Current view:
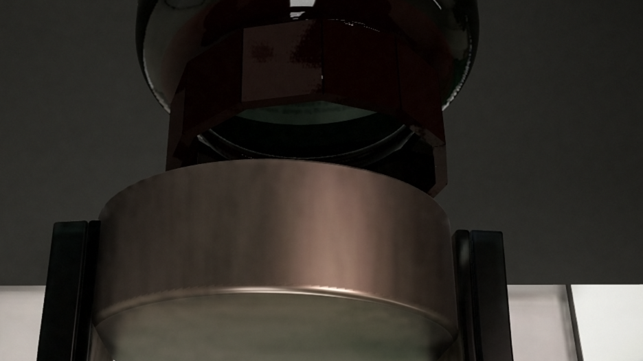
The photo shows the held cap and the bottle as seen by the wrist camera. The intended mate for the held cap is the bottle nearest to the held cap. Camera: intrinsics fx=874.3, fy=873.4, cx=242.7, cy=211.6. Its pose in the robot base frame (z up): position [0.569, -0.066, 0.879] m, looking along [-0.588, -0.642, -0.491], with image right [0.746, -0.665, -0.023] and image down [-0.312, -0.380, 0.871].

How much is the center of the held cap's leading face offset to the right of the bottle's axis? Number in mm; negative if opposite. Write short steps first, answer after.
Leading end at (272,235), bottle at (307,179)
Gap along the axis ≈ 14.6 mm
Pushed straight on, it lands at (273,157)
Its miss has a component of 33.7 px left
Scale that way ≈ 5.95 px/mm
Offset = 33.7 / 5.95 = 5.7 mm
=> -5.7

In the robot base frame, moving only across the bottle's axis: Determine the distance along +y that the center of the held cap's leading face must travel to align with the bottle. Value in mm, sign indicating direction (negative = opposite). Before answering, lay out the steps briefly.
Move right ≈ 5.7 mm, along [0.78, -0.63, 0.00]
Move to the far side ≈ 6.8 mm, along [-0.63, -0.78, 0.00]
y: 5.7 × -0.63 + 6.8 × -0.78 = -8.9 mm
=> -8.9

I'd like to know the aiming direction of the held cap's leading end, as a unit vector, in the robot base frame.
[0.07, 0.08, -0.99]

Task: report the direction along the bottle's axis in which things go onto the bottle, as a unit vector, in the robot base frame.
[0.00, 0.00, -1.00]

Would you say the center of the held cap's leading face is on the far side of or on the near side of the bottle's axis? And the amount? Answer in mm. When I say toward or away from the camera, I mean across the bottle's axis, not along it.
near side, 6.8 mm

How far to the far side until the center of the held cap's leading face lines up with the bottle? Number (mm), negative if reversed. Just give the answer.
6.8

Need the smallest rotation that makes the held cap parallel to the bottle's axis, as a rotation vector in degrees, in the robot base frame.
[-5, 4, 0]

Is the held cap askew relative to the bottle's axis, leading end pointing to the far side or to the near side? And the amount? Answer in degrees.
near side, 6 degrees

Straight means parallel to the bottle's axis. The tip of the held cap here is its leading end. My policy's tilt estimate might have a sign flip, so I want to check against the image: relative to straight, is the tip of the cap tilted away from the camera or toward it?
The tip is tilted toward the camera.
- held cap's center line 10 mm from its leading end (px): (271,296)
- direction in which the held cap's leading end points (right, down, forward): [0.02, -0.92, 0.39]
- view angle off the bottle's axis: 58 degrees
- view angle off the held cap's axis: 68 degrees
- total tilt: 6 degrees
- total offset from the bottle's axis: 8.9 mm
